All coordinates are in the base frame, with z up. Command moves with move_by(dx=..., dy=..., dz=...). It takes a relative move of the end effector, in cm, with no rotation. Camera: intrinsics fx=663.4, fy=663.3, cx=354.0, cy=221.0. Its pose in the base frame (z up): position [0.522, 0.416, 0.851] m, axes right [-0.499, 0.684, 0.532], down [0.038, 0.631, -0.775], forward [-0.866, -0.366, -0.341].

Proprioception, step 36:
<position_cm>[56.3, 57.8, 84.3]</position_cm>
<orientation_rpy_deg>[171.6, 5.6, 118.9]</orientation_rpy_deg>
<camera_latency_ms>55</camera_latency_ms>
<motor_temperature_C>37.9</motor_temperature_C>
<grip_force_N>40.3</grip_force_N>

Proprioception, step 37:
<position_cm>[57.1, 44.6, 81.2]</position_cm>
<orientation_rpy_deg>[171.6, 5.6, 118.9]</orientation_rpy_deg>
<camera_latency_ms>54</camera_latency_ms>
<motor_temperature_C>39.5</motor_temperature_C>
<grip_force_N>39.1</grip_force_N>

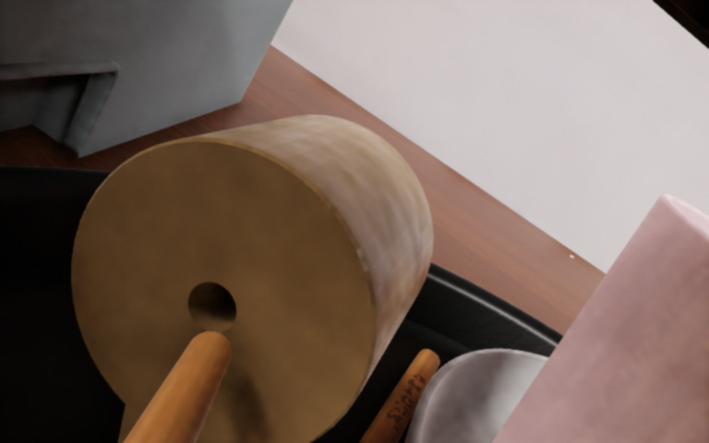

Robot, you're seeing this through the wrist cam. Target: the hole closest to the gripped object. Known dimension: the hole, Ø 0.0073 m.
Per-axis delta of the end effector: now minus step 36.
[0.8, -13.2, -3.1]

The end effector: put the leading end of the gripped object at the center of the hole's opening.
move_by(dx=-0.4, dy=-0.5, dz=0.1)
